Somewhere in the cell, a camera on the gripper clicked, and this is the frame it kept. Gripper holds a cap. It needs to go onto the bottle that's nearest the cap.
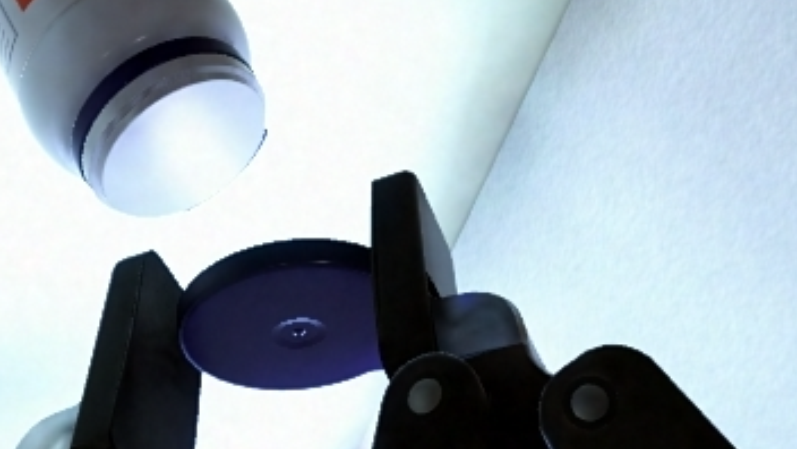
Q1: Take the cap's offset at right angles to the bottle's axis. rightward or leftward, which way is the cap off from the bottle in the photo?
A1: rightward
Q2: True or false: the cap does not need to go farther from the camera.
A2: False
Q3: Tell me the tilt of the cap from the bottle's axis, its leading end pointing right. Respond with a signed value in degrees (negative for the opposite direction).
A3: 26
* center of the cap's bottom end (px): (300, 307)
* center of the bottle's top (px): (188, 152)
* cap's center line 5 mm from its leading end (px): (302, 335)
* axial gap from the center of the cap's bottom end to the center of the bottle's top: 42 mm
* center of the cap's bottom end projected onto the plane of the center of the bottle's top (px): (188, 136)
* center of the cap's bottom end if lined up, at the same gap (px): (298, 322)
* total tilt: 27°
